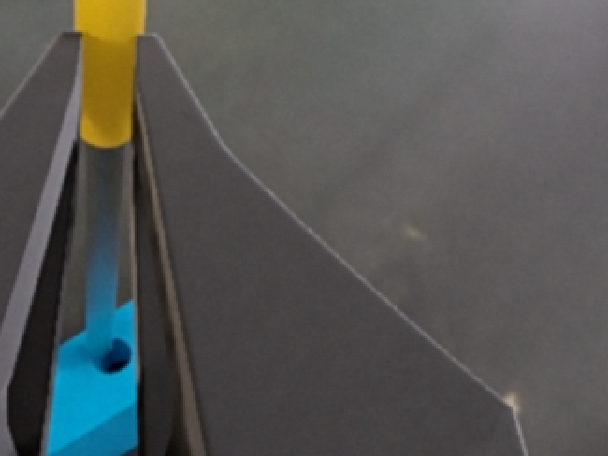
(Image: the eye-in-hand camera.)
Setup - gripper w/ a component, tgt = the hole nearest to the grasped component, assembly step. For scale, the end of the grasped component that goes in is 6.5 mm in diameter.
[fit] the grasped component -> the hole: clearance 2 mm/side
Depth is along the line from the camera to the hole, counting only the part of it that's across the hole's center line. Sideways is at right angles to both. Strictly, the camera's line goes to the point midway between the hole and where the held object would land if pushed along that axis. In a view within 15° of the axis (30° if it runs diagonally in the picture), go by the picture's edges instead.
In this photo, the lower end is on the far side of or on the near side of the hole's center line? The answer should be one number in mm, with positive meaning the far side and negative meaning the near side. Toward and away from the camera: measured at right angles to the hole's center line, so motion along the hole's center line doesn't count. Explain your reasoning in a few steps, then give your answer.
Lower end at [99, 347], hole at [110, 355]
Gap along the axis ≈ 0.8 mm
Pushed straight in, it lands at [100, 348]
Its miss has a component of 11.5 px to the far side
Scale that way ≈ 3.32 px/mm
Offset = 11.5 / 3.32 = 3.5 mm
So: 3.5
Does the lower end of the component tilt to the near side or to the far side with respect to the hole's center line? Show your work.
Lower end at [99, 347]
50 mm back along its center line: [102, 255]
If it were straight, that would be at [43, 254]
The difference has a component of 24.0 px to the near side
At about 3.88 px/mm, that's 24.0 / 3.88 = 6.2 mm
Its top leans asin(6.2 / 50) = 7° that way, so its lower end points to the far side
So: far side
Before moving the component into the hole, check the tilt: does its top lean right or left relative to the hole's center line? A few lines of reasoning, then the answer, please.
Lower end at [99, 347]
50 mm back along its center line: [102, 255]
If it were straight, that would be at [43, 254]
The difference has a component of 50.3 px right
At about 4.85 px/mm, that's 50.3 / 4.85 = 10.4 mm
Its top leans asin(10.4 / 50) = 12° that way, so its lower end points left
So: right
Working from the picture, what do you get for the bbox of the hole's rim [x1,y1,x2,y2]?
[90, 338, 131, 373]
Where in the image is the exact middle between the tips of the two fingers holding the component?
[108, 63]
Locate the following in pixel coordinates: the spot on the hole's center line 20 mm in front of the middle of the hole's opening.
[91, 324]
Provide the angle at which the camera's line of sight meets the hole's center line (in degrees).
27°
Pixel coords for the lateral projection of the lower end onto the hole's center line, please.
[110, 354]
